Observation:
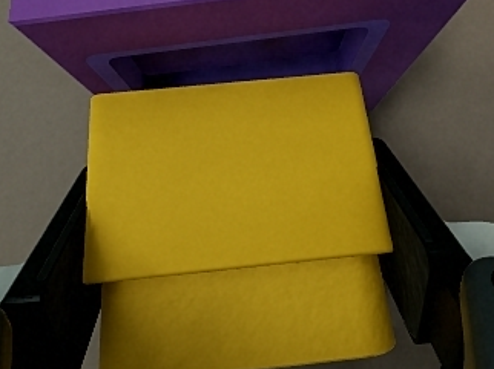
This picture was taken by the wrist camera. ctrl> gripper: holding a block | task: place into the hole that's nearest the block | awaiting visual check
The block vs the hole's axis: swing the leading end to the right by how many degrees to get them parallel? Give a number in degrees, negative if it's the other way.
-1
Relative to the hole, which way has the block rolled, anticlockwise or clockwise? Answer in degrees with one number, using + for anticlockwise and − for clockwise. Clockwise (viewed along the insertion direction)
-2
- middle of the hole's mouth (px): (241, 71)
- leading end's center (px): (228, 105)
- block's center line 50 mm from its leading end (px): (246, 322)
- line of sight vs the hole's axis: 64 deg
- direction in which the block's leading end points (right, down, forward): [-0.10, -0.93, 0.36]
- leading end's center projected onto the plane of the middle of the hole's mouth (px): (225, 72)
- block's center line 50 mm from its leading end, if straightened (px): (251, 321)
